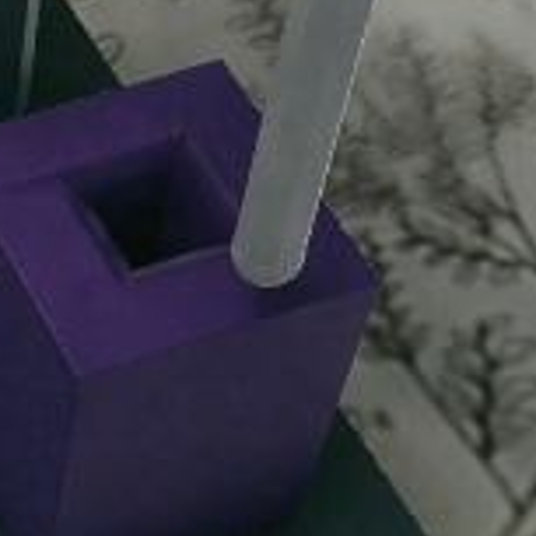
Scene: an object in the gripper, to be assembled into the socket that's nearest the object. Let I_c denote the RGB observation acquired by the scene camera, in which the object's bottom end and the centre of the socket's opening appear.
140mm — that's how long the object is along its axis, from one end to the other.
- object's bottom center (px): (262, 273)
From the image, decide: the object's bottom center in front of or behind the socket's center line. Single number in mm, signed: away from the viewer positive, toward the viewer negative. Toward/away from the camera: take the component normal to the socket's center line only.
-6.6
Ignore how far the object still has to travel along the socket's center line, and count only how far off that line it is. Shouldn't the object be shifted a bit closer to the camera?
No
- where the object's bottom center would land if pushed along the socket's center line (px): (256, 295)
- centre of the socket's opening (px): (155, 206)
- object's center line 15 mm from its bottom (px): (297, 137)
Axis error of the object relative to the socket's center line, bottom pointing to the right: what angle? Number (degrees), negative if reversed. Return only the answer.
+1
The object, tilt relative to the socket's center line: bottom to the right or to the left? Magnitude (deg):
1° right
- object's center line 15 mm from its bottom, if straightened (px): (299, 138)
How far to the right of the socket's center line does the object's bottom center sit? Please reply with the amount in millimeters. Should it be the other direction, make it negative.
+9.1
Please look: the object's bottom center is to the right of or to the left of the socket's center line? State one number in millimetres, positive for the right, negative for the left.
+9.1
